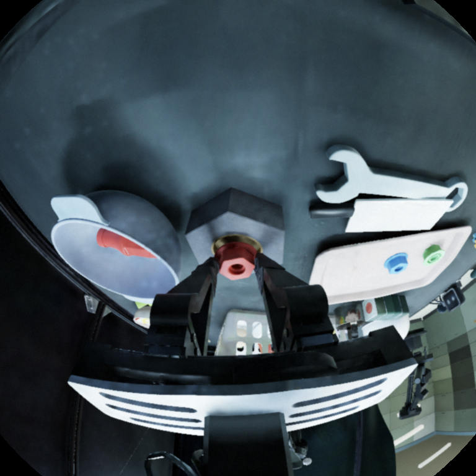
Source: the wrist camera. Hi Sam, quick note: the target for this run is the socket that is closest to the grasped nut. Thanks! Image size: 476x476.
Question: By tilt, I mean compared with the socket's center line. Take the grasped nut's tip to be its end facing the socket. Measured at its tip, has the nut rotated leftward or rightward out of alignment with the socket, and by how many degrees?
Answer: Leftward, 6°
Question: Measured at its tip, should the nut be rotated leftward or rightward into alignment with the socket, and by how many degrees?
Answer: Rightward, 6°
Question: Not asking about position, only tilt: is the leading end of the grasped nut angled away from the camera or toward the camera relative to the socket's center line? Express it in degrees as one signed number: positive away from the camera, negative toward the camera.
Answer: +9
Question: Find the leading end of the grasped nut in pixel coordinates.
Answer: x=236, y=257
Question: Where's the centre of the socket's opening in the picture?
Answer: x=236, y=250
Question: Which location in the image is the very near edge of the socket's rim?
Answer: x=238, y=235
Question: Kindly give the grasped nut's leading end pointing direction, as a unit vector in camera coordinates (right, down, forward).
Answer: [-0.05, -0.67, 0.74]
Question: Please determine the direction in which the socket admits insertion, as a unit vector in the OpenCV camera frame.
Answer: [0.06, -0.78, 0.63]
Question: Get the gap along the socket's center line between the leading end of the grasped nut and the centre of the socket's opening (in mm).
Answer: 6
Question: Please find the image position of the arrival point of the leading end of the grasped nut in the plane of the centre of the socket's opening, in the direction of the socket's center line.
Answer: x=236, y=251
